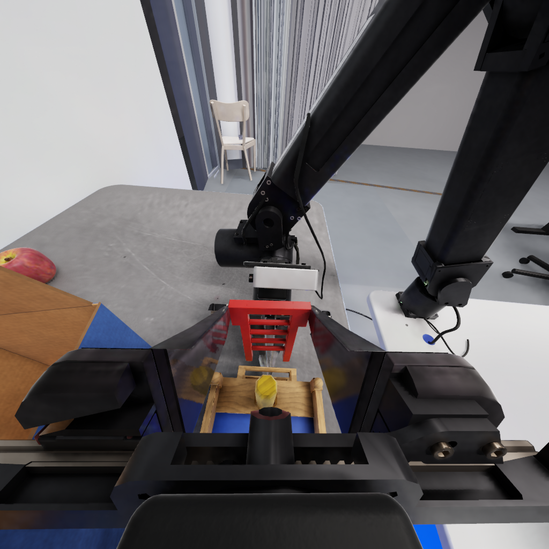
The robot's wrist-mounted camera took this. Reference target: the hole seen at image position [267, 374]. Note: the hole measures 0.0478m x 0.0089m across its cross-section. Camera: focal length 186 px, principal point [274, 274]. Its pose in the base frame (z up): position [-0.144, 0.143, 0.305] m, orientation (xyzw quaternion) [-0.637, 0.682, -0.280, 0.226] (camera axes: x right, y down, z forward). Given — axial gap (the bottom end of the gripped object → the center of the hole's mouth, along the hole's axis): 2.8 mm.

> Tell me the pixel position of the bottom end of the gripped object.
[267, 359]
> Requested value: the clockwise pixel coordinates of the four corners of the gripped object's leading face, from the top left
[247, 357], [287, 357], [287, 362], [247, 361]
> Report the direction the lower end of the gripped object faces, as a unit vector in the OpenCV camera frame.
[-0.04, 0.71, 0.70]
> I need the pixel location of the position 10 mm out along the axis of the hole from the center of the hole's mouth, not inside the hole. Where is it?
[267, 371]
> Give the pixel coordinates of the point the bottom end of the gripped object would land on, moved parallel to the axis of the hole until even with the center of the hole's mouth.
[267, 360]
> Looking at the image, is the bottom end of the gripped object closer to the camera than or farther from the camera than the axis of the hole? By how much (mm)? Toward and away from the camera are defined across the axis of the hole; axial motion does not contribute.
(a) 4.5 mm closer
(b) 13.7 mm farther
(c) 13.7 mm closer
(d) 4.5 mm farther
b
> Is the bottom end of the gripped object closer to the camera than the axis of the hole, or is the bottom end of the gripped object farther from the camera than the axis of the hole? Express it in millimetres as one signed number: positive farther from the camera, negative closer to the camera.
13.7
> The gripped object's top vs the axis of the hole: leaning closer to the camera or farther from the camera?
farther
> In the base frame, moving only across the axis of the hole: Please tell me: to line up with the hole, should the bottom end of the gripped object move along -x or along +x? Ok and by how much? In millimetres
13.6 mm -x
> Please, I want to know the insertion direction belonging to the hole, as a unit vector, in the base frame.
[0.00, 0.00, -1.00]
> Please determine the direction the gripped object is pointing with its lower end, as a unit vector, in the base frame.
[-0.05, 0.00, -1.00]
